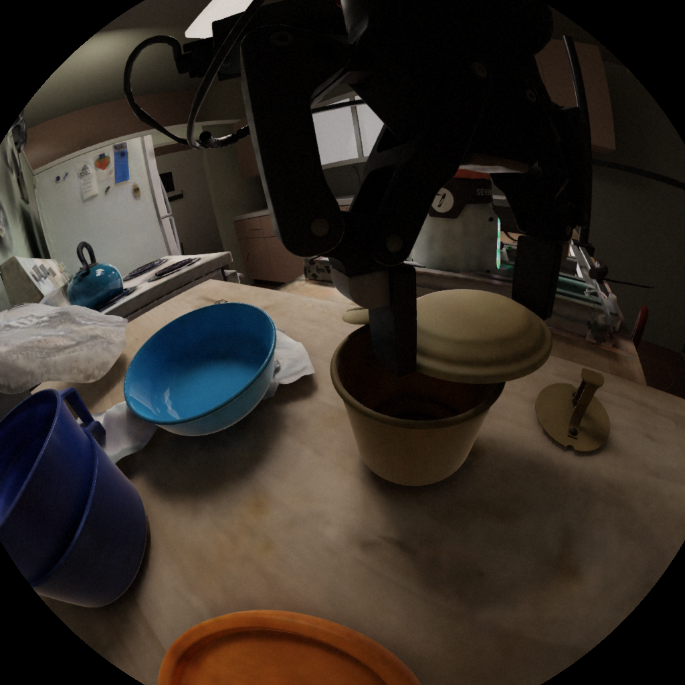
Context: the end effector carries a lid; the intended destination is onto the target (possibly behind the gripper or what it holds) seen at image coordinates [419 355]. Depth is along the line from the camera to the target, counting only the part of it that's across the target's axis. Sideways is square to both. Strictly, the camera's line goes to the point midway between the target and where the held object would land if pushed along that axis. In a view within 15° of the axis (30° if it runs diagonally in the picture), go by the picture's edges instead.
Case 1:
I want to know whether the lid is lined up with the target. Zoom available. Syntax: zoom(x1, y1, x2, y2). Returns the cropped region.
zoom(260, 200, 620, 560)
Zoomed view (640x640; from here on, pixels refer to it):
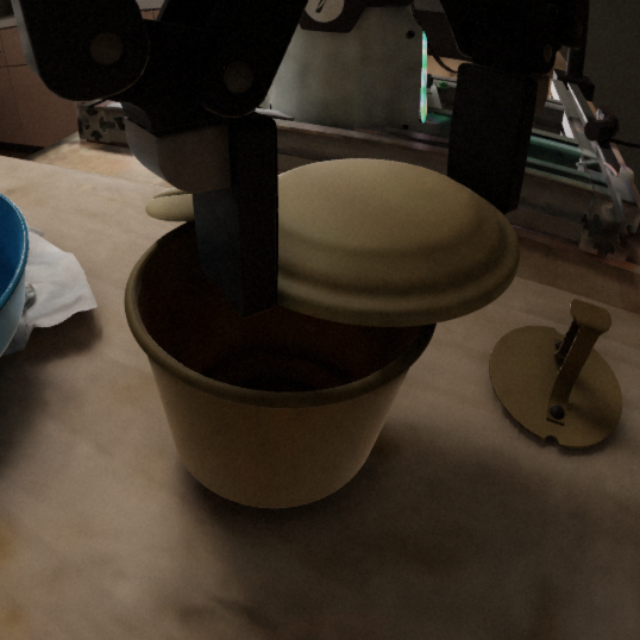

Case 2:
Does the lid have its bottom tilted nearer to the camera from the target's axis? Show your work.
Bottom at (368, 229)
10 mm back along its center line: (370, 191)
If it were straight, that would be at (372, 192)
The difference has a component of 1.1 px further from the camera
At about 1.91 px/mm, that's 1.1 / 1.91 = 0.6 mm
Its top leans asin(0.6 / 10) = 3° that way, so its bottom points nearer to the camera
Final answer: yes

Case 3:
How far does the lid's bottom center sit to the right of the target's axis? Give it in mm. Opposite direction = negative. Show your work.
Bottom at (368, 229), target at (282, 275)
Gap along the axis ≈ 3.5 mm
Pushed straight on, it lands at (367, 242)
Its miss has a component of 81.9 px to the right
Scale that way ≈ 4.22 px/mm
Offset = 81.9 / 4.22 = 19.4 mm
Final answer: 19.4

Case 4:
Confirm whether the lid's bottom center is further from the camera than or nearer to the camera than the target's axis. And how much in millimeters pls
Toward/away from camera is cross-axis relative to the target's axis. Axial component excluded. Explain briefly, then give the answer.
Bottom at (368, 229), target at (282, 275)
Gap along the axis ≈ 3.5 mm
Pushed straight on, it lands at (367, 242)
Its miss has a component of 40.5 px further from the camera
Scale that way ≈ 2.4 px/mm
Offset = 40.5 / 2.4 = 16.9 mm
Final answer: 16.9 mm further

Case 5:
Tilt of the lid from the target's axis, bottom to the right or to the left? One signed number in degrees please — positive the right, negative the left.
2
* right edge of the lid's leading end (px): (512, 237)
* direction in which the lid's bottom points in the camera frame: [0.16, 0.87, 0.47]
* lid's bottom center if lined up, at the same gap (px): (282, 262)
